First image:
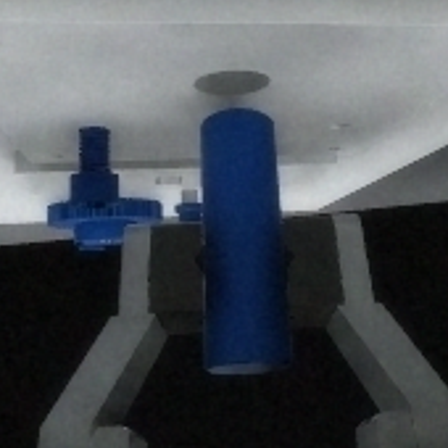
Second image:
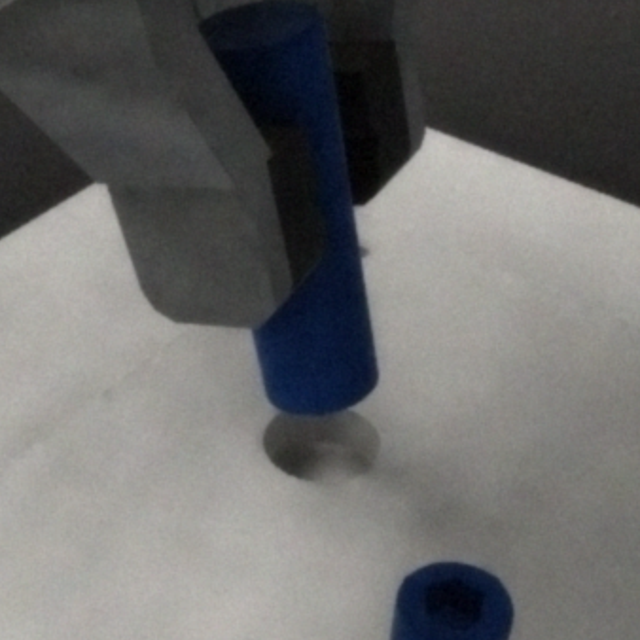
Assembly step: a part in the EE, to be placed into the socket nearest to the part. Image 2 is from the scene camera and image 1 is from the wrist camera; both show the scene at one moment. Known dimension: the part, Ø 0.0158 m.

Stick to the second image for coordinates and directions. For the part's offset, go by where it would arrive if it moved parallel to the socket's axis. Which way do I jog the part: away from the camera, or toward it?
toward
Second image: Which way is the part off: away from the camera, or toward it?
away
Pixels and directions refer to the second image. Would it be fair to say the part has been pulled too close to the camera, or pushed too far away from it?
pushed
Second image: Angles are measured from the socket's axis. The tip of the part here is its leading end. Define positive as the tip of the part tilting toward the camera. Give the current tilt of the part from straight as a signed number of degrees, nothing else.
5
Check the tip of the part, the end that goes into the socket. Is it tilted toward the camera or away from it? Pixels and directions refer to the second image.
Toward the camera
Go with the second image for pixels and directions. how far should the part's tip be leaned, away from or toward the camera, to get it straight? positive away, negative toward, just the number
+5°
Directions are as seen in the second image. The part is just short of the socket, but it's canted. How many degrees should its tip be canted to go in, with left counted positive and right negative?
+12°
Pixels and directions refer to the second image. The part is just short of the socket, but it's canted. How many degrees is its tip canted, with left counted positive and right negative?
-12°
